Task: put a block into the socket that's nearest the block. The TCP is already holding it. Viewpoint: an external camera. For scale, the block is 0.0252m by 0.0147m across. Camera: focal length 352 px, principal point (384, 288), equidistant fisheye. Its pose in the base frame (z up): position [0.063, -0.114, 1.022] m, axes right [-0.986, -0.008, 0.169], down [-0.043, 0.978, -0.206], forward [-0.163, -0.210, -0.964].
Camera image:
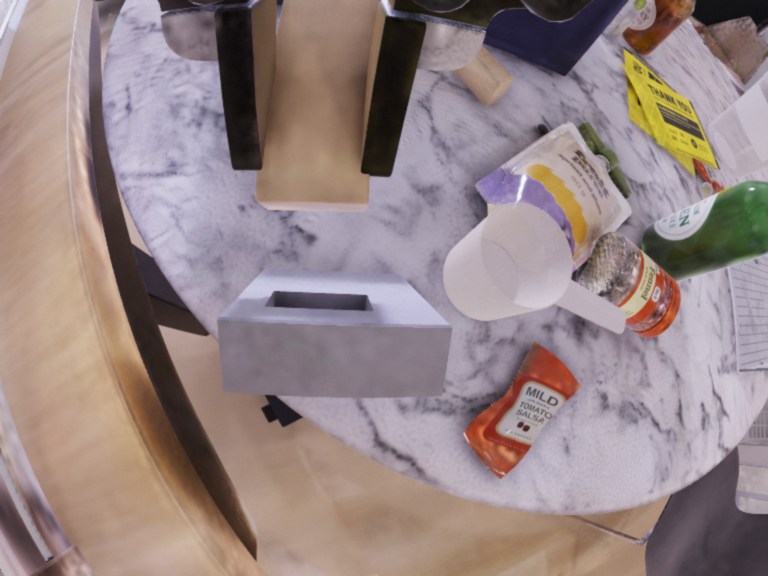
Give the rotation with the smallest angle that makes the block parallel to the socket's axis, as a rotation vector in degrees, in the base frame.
[-9, 0, -1]
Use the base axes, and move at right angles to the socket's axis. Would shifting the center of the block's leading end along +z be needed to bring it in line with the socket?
No
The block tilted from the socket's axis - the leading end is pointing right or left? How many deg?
Right, 1°
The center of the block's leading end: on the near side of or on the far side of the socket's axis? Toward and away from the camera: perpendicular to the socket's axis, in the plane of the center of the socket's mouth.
Near side
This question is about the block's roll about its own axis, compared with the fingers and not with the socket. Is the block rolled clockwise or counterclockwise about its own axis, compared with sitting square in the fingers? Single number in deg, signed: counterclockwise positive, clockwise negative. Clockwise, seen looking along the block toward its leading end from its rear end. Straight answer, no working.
-1
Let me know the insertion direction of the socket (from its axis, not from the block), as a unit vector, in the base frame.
[0.00, 0.90, -0.43]
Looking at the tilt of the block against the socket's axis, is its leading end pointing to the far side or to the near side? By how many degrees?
Near side, 9°
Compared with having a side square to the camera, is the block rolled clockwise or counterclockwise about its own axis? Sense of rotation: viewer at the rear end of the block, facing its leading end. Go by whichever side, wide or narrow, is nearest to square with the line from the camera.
Clockwise
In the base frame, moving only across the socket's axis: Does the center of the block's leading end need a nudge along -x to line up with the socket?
Yes
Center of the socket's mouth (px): (319, 300)
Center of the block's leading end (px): (313, 206)
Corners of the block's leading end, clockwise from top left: (254, 201), (368, 203), (363, 212), (267, 210)
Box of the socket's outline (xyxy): [264, 290, 373, 311]
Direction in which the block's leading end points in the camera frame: [-0.04, 1.00, 0.08]
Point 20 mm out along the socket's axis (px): (323, 221)
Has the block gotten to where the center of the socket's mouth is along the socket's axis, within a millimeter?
No
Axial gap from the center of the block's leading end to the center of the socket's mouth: 23.4 mm
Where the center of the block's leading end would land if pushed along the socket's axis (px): (308, 302)
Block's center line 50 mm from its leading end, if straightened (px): (332, 18)
